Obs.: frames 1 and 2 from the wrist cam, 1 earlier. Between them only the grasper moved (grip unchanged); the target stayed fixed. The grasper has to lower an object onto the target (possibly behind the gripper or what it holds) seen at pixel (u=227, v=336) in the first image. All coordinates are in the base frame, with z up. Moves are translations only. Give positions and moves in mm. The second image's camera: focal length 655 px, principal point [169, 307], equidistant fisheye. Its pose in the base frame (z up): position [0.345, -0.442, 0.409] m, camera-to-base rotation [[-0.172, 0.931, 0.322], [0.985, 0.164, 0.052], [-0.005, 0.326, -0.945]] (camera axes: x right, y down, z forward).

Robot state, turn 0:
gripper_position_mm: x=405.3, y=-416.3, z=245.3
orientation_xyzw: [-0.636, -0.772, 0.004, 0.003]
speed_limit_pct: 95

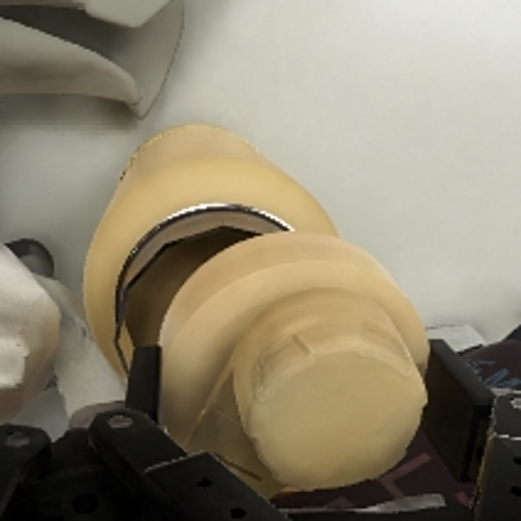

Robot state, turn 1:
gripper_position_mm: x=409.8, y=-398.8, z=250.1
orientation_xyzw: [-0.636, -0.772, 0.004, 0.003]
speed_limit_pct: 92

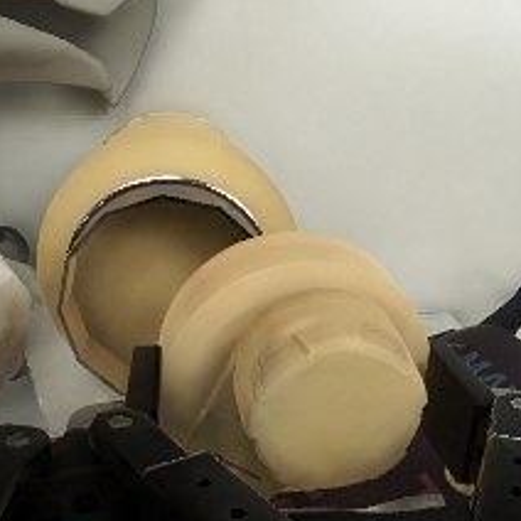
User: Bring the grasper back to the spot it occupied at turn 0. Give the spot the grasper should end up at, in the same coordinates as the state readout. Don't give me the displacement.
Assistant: x=405.3, y=-416.3, z=245.3
